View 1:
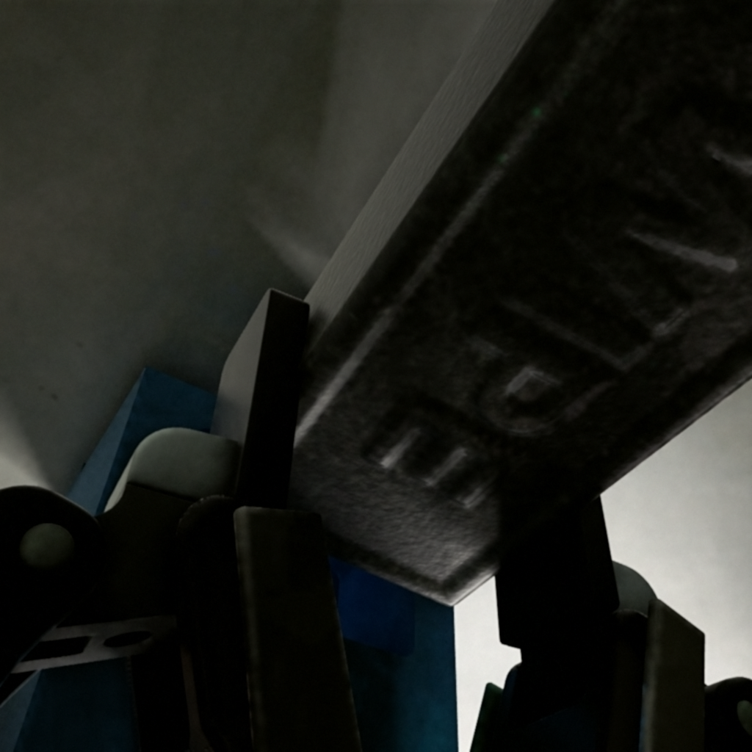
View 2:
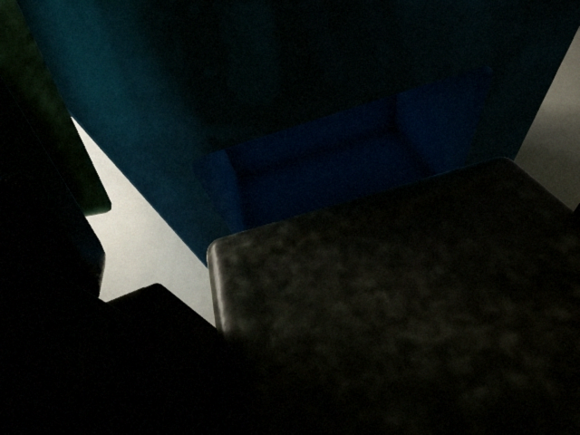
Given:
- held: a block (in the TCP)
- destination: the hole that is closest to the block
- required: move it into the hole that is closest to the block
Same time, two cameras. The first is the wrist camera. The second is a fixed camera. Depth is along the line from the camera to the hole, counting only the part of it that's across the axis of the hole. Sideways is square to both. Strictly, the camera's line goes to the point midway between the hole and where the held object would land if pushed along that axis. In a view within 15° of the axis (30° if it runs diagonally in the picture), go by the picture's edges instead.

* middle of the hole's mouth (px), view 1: [305, 540]
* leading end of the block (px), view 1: [347, 494]
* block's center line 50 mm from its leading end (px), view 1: [501, 325]
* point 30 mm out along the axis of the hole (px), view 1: [389, 463]
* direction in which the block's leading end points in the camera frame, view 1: [-0.49, 0.61, 0.63]
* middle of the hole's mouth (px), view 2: [346, 184]
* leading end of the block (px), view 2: [355, 246]
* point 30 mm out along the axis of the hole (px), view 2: [418, 329]
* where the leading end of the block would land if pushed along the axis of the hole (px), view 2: [337, 204]
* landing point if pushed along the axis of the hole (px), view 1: [318, 521]
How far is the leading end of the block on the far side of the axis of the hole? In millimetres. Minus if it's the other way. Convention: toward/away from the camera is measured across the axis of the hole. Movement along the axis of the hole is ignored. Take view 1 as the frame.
+5.7
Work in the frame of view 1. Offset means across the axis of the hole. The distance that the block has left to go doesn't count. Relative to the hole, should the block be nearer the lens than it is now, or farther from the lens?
Nearer
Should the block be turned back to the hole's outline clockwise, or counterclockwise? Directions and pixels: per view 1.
counterclockwise
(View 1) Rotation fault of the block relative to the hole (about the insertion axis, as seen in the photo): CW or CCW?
CW
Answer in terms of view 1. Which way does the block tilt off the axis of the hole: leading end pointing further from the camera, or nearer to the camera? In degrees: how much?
further, 1 degree
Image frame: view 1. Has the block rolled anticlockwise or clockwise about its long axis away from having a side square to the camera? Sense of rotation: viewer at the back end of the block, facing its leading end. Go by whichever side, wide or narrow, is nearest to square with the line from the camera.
anticlockwise
